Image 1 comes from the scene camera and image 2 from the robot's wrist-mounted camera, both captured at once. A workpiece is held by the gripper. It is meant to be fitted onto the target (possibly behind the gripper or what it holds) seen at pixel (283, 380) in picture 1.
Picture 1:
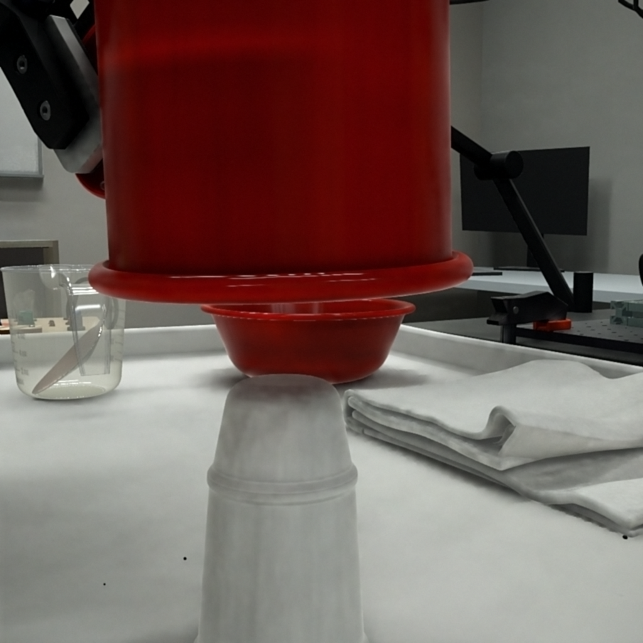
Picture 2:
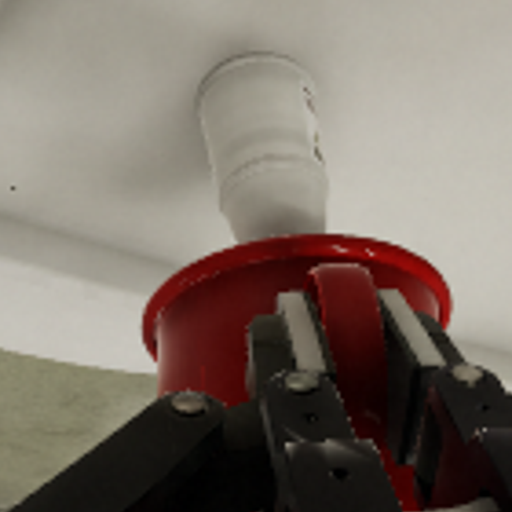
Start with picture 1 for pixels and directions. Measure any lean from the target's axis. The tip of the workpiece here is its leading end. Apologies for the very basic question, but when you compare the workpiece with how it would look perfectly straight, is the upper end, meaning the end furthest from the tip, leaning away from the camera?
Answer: No

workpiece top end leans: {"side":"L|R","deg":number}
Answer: {"side":"L","deg":2}

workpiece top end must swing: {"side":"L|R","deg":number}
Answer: {"side":"R","deg":2}
